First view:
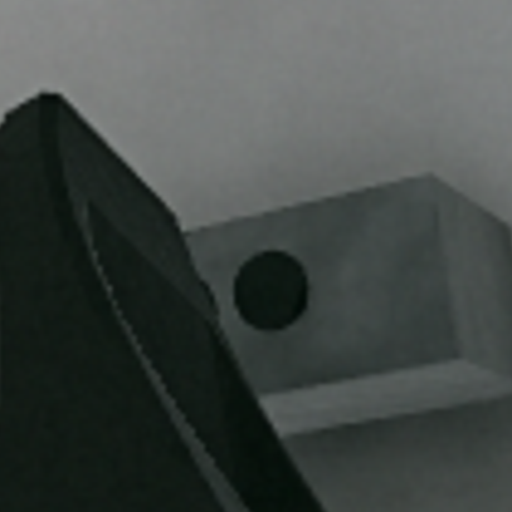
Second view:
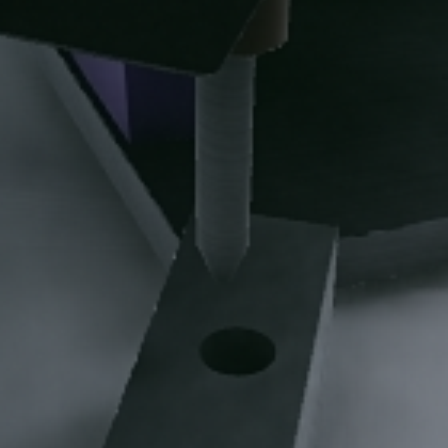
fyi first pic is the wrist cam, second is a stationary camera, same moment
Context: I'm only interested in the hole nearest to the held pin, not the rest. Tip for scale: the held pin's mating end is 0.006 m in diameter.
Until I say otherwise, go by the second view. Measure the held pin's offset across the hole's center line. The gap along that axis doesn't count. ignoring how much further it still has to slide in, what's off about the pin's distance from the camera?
it's too far

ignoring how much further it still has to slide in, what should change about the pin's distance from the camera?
make it closer
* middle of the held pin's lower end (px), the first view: (210, 311)
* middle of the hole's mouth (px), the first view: (270, 290)
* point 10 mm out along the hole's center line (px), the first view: (235, 277)
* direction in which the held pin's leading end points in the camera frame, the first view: [0.48, 0.25, 0.84]
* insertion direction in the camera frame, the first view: [0.48, 0.23, 0.84]
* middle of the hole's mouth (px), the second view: (238, 351)
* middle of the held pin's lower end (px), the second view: (222, 280)
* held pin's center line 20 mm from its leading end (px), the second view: (224, 146)
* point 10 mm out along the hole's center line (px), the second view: (238, 291)
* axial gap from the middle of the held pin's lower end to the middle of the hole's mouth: 7.8 mm
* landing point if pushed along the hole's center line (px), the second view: (222, 326)
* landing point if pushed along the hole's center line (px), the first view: (238, 321)

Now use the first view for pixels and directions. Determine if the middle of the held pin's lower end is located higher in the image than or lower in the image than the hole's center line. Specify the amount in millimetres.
4.5 mm lower

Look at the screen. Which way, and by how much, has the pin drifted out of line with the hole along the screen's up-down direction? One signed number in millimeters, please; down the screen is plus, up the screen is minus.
+4.5 mm
